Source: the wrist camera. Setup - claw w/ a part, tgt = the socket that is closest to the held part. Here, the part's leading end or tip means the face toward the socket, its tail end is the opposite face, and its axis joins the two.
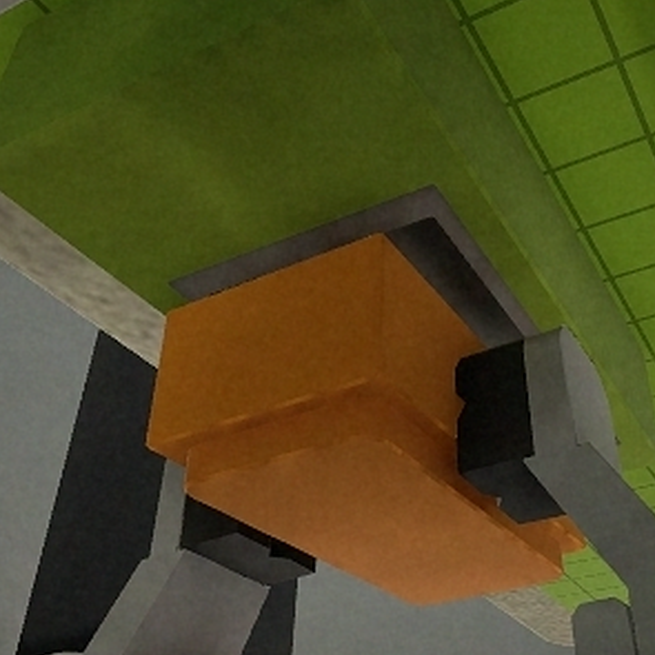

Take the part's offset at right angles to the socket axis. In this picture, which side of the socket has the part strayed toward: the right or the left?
It has strayed toward the left.

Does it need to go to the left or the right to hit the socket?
right

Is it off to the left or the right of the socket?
left

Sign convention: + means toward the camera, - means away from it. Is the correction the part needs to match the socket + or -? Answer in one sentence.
The correction is -.

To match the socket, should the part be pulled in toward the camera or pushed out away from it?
Pushed out
